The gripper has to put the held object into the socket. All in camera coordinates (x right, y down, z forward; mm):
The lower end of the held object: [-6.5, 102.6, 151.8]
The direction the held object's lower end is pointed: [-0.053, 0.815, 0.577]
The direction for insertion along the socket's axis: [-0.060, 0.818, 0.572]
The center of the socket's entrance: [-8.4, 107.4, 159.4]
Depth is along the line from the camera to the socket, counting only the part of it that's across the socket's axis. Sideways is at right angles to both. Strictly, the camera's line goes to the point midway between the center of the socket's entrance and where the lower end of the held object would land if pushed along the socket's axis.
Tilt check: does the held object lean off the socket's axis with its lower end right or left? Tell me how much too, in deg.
0°
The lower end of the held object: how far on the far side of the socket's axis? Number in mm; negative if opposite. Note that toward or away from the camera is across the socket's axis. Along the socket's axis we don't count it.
-3.4
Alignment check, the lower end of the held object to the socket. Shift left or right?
left
